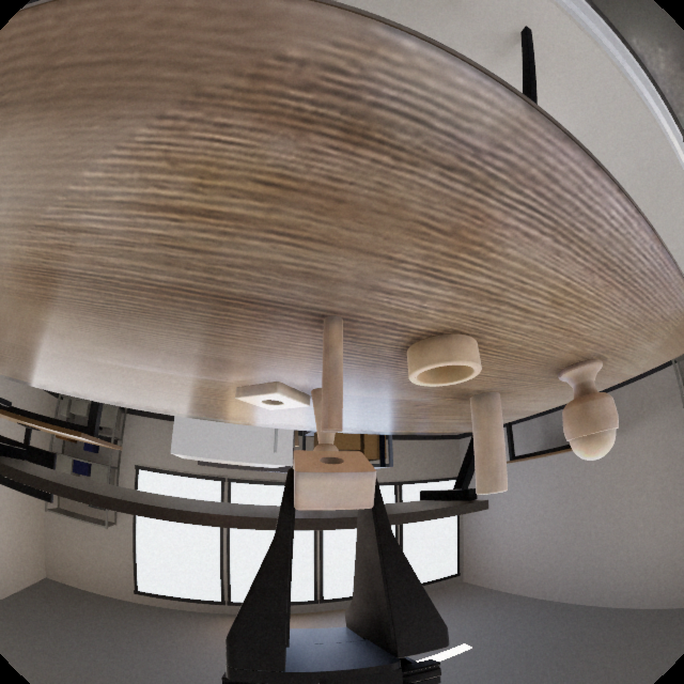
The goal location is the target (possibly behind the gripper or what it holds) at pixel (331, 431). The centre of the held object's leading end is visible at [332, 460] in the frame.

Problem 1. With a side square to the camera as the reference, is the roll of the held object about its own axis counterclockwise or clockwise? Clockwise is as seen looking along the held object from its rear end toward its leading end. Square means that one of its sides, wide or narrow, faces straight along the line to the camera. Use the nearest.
clockwise
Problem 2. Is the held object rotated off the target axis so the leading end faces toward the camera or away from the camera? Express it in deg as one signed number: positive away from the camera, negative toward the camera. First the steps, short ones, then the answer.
If it were straight, the held object would be seen about 86° from end-on
It's seen about 107° from end-on
Its rear end leans 107 - 86 = 21° away from the camera, so its leading end points toward the camera
Answer: -21
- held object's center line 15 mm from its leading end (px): [330, 494]
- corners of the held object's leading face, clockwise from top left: [293, 449], [361, 451], [378, 471], [294, 471]
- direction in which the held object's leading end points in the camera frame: [0.05, -1.00, 0.07]
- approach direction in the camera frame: [0.00, -0.91, 0.42]
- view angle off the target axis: 81 deg
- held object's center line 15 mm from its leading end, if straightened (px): [332, 497]
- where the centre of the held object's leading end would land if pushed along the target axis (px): [332, 432]
